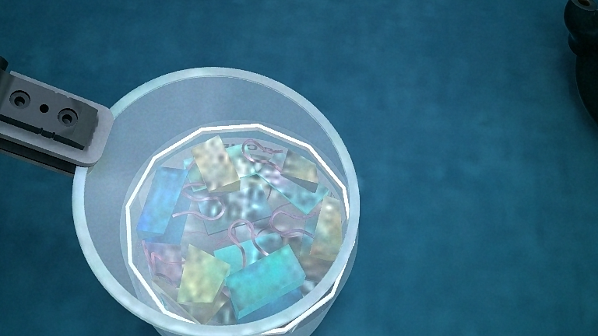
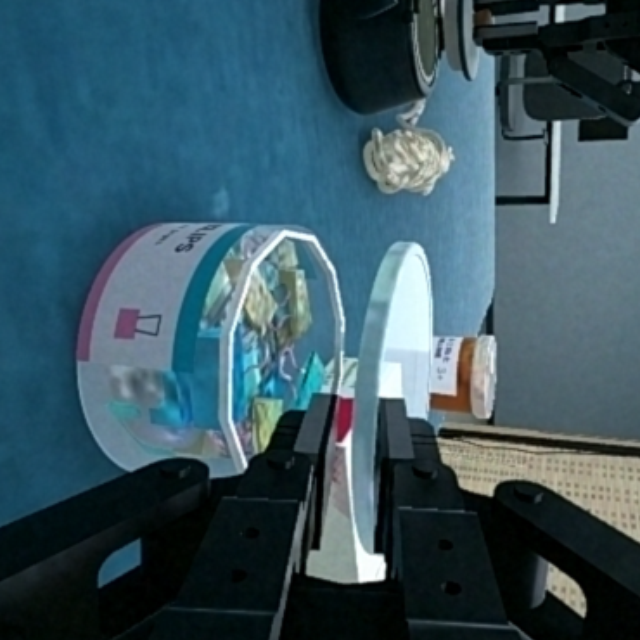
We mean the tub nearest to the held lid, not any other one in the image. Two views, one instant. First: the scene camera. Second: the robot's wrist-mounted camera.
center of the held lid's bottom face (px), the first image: (219, 197)
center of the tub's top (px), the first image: (240, 225)
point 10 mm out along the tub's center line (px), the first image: (241, 216)
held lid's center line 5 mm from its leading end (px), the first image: (220, 193)
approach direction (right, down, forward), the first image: [-0.11, 0.42, 0.90]
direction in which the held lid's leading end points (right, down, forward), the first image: [-0.18, 0.37, 0.91]
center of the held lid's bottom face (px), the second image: (392, 393)
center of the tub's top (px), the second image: (297, 362)
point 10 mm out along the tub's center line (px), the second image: (322, 364)
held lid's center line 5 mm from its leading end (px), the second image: (406, 395)
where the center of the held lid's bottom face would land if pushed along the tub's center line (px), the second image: (288, 384)
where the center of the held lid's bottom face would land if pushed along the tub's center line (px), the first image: (218, 234)
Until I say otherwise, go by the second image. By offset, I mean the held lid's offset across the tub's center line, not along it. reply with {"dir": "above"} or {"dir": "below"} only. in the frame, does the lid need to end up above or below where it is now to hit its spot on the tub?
{"dir": "above"}
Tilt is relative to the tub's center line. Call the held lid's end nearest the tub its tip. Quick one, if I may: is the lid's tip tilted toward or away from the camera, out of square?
Toward
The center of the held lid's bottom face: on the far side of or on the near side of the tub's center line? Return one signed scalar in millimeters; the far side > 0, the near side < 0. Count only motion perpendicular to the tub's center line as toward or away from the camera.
-5.2
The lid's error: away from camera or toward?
Toward the camera.
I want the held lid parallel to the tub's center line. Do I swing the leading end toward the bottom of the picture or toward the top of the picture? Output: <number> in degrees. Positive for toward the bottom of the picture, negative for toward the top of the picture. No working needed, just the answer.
+1
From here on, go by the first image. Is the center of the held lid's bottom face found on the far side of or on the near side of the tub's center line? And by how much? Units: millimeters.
near side, 4.5 mm
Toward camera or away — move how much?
4.5 mm away from the camera.
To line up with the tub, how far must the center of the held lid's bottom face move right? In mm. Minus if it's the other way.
+8.6
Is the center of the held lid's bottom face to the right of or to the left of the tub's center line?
left
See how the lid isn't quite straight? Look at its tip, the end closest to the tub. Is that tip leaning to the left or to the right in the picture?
Left
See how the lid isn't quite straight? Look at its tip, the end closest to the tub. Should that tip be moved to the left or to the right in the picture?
Right
